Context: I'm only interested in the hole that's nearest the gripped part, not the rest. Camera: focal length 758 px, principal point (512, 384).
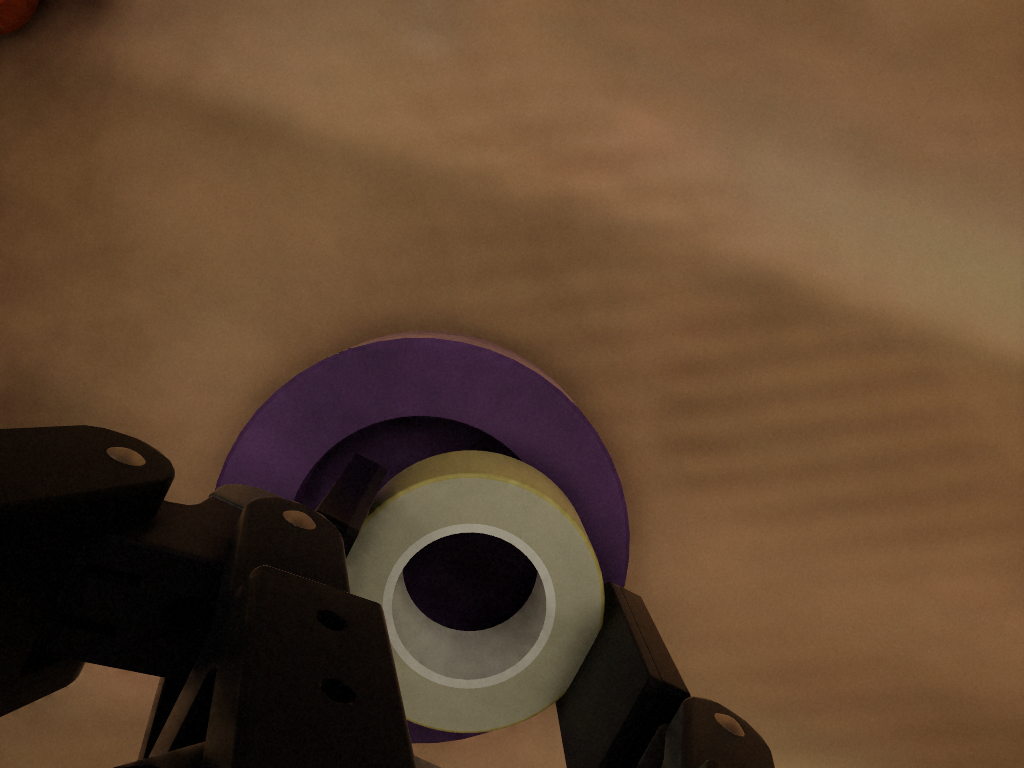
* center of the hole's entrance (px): (420, 548)
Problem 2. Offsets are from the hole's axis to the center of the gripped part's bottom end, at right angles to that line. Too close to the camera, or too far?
Too far.
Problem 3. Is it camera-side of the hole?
No.
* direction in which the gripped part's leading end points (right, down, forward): [-0.05, -0.13, 0.99]
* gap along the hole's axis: 1.6 mm
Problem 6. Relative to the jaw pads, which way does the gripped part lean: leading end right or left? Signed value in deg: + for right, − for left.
0
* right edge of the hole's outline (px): (553, 565)
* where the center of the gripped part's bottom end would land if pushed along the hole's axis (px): (470, 563)
